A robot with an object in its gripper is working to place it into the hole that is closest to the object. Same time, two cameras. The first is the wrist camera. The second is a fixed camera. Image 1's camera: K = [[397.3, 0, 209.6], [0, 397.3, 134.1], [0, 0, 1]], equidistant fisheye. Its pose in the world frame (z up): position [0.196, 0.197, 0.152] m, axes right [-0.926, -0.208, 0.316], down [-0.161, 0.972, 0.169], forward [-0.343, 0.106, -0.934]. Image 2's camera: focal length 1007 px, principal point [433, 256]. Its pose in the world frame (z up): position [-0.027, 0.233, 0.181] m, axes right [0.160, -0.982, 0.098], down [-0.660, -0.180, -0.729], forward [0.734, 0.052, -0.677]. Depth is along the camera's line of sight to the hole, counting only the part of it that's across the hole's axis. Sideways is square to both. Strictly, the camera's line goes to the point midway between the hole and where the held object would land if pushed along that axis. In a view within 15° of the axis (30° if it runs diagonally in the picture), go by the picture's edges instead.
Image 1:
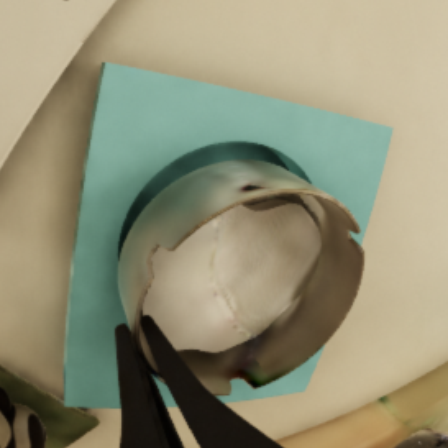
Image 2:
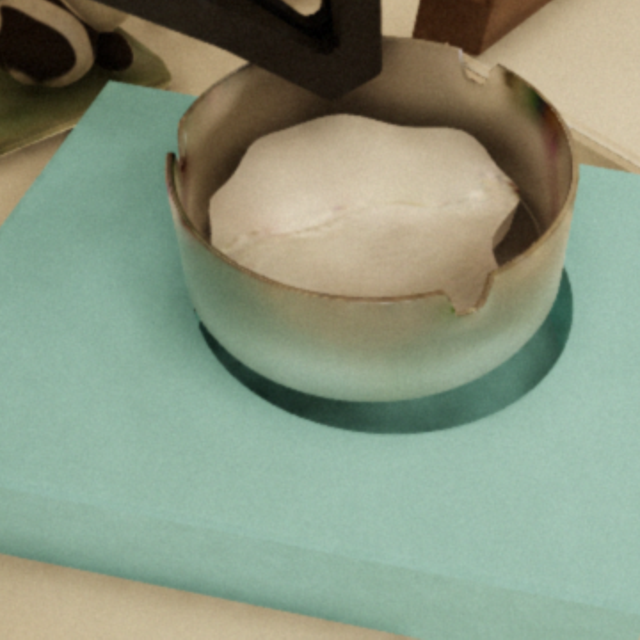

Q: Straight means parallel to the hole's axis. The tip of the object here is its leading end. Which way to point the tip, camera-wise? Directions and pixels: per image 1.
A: Away from the camera.
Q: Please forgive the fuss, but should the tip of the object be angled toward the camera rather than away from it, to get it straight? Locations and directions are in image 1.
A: No
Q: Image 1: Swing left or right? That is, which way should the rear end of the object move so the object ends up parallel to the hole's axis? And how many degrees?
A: 0.0 degrees
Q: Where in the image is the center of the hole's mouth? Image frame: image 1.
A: [228, 249]
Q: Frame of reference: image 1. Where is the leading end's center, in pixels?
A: [226, 262]
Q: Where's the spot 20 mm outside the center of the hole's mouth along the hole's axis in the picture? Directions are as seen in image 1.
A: [249, 273]
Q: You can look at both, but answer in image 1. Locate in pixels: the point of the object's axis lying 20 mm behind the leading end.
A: [249, 291]
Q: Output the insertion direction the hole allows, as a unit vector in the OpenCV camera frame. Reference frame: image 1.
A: [-0.32, -0.17, 0.93]
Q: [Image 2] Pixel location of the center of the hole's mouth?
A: [385, 280]
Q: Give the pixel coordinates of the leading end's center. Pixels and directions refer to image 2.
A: [375, 255]
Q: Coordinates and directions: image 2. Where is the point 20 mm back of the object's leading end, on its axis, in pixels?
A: [374, 187]
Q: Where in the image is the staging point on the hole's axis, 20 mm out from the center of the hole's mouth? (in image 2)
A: [392, 212]
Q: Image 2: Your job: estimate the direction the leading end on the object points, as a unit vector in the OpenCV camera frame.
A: [-0.04, 0.70, 0.72]
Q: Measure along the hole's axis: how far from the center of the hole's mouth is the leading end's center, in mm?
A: 5 mm
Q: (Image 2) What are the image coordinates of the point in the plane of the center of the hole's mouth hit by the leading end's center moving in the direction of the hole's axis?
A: [373, 271]
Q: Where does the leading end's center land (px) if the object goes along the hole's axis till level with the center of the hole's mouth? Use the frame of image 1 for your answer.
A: [221, 256]
